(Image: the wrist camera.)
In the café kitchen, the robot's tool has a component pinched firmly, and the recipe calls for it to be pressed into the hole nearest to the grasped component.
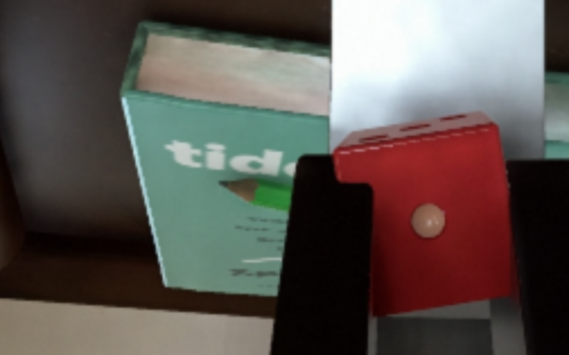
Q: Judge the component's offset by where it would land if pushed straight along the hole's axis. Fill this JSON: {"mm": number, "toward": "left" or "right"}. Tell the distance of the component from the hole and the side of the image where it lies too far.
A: {"mm": 0.9, "toward": "left"}
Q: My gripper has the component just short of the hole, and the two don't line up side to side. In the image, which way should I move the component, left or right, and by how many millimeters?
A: Right, 0.9 mm
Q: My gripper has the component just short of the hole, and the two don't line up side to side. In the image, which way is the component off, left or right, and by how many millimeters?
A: Left, 0.9 mm
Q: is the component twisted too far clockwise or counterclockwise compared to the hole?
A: counterclockwise
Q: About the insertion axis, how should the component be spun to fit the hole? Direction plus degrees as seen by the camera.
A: CW 9.9°
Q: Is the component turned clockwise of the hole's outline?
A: No.
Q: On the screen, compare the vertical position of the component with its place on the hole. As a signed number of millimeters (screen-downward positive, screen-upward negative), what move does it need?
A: +7.6 mm
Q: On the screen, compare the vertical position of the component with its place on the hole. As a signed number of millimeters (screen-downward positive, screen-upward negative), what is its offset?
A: -7.6 mm
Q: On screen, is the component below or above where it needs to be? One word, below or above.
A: above
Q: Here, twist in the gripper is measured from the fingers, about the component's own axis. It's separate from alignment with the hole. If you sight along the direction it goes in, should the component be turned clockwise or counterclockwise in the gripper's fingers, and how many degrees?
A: Clockwise, 9.4 degrees
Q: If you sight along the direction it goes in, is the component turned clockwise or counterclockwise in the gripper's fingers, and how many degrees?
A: Counterclockwise, 9.4 degrees
